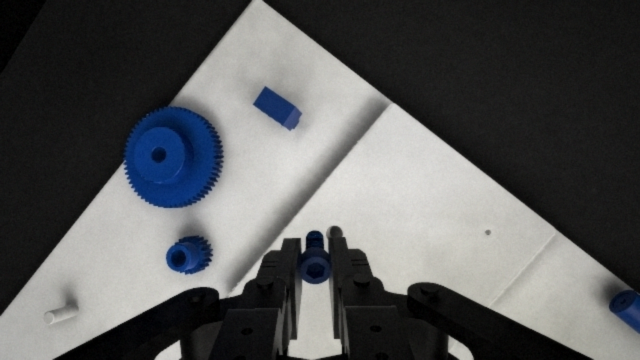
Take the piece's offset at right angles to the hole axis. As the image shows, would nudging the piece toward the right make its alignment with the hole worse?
No
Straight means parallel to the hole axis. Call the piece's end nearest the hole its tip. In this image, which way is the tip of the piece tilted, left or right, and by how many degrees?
Left, 11 degrees
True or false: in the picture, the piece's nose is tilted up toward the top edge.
True
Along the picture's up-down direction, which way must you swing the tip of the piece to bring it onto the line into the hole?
Downward
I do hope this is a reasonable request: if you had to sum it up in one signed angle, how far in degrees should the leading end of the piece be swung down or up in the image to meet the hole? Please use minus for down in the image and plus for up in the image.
-22°
